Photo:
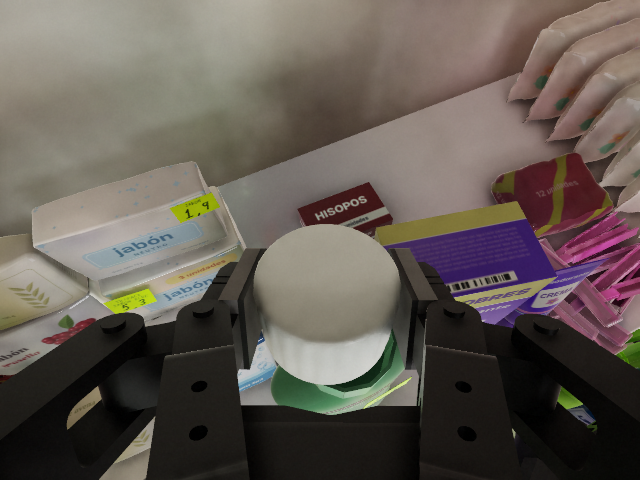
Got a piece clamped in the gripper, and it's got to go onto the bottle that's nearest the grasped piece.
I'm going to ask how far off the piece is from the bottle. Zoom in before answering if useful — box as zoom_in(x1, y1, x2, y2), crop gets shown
zoom_in(200, 200, 460, 460)
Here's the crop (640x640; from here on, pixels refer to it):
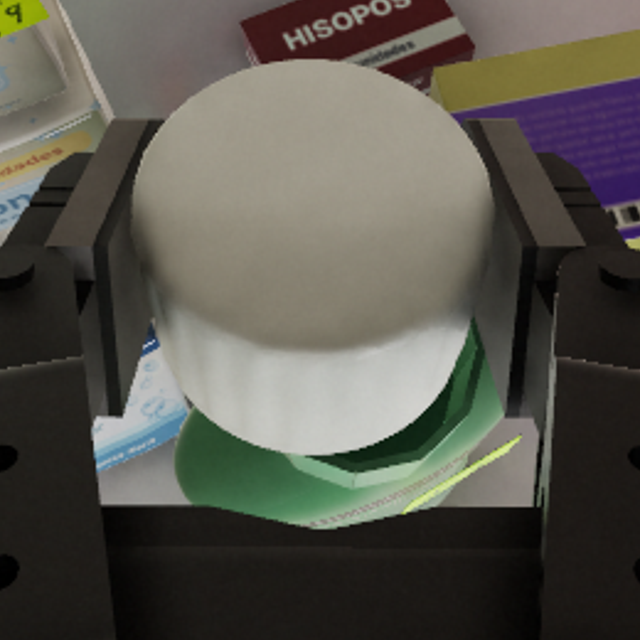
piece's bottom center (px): (310, 307)
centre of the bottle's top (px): (360, 341)
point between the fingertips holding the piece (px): (312, 195)
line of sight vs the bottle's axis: 12 deg
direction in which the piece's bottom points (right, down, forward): [0.00, 0.59, 0.81]
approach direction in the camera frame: [0.04, 0.45, 0.89]

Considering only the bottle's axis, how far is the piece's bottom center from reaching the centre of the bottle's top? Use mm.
Hard to tell from nearly end-on: about 0 to 15 mm. A side view would settle it.
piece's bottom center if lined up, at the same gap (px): (362, 326)
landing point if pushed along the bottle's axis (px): (312, 324)

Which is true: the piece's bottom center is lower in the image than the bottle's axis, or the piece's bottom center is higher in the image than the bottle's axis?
higher

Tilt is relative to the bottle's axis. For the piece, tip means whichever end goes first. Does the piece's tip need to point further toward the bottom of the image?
No

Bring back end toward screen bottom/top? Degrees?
Toward screen bottom, 9°

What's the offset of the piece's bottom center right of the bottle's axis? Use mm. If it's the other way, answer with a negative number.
-7

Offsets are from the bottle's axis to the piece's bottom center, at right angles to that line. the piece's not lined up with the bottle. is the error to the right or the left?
to the left
